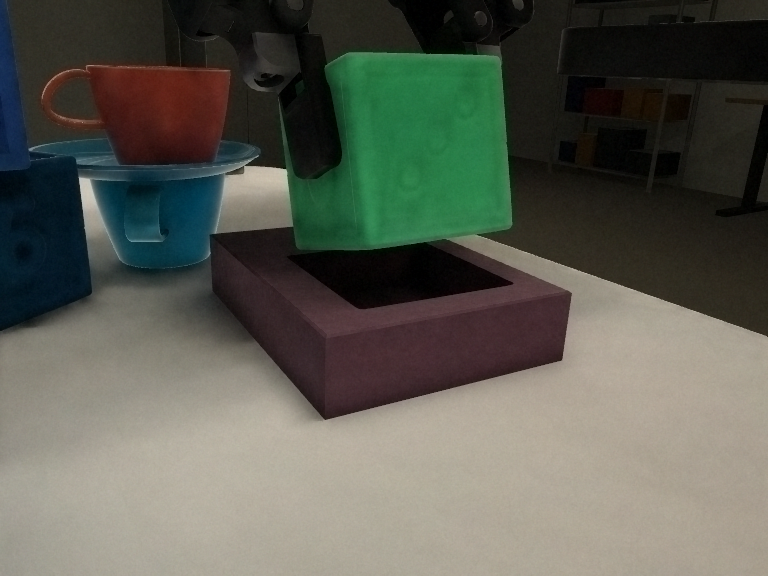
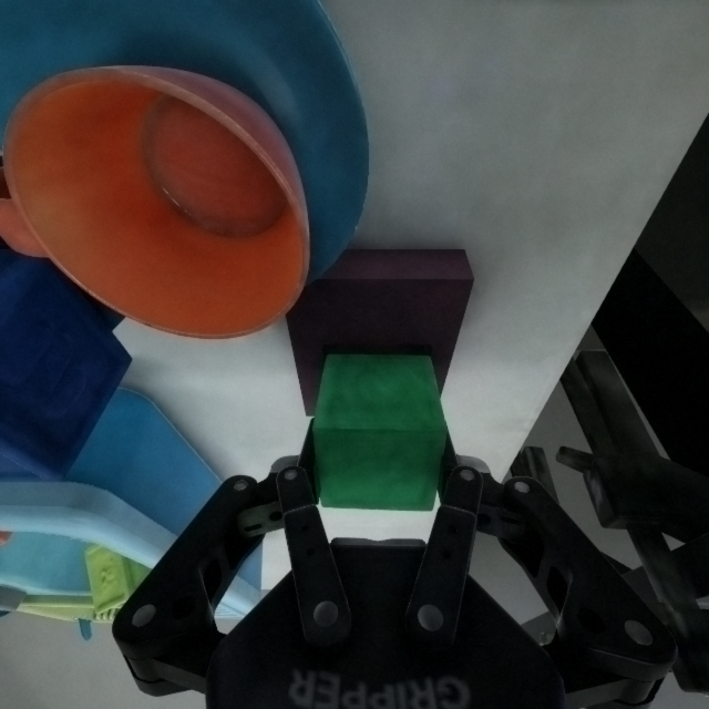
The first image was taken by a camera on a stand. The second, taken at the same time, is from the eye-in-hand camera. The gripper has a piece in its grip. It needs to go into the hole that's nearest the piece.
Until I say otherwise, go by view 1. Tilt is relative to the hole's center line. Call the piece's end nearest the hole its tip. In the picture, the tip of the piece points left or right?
right
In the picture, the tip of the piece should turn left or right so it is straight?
left
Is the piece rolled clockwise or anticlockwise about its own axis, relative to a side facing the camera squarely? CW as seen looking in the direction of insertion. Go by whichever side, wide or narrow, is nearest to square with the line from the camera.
Anticlockwise
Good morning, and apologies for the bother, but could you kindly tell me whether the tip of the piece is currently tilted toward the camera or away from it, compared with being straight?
Toward
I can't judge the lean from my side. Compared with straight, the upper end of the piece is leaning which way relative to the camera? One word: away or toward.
away
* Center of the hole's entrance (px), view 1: (395, 269)
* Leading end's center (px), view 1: (399, 240)
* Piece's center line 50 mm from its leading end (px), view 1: (382, 86)
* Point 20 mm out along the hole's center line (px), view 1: (398, 211)
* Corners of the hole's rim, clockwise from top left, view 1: (284, 255), (420, 240), (517, 284), (359, 310)
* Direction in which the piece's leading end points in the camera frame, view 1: [0.11, 0.99, 0.13]
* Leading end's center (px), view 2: (377, 394)
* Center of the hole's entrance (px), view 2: (375, 379)
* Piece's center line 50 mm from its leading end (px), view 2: (377, 466)
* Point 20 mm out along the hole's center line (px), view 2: (376, 408)
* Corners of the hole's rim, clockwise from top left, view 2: (321, 343), (433, 344), (419, 407), (328, 406)
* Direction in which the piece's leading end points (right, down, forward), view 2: [0.05, -0.55, 0.83]
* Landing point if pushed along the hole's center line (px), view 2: (376, 379)
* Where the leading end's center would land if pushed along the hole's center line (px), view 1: (398, 269)
